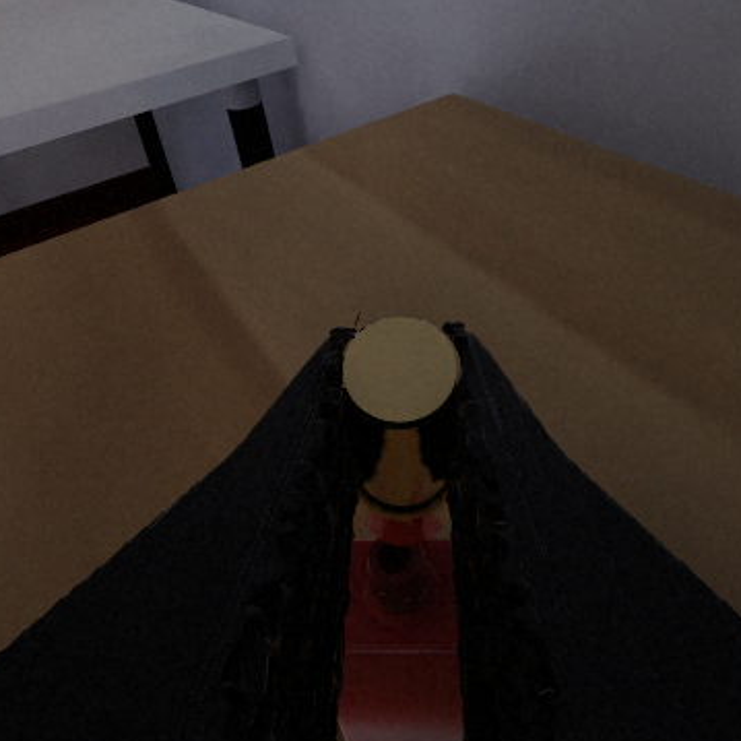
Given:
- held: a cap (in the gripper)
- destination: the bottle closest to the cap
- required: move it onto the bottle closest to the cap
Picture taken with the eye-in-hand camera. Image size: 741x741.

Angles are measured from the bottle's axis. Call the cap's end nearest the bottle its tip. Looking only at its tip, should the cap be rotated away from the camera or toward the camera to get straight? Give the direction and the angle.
Toward the camera, 19°
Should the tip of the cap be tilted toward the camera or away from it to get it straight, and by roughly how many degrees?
Toward the camera, 19°
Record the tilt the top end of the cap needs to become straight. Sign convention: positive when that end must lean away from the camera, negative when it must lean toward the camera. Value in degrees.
19°
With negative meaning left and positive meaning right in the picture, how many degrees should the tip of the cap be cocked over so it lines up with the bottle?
2°
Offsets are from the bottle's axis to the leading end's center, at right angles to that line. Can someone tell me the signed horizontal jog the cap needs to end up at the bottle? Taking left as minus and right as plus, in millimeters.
-3.9 mm
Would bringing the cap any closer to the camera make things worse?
Yes
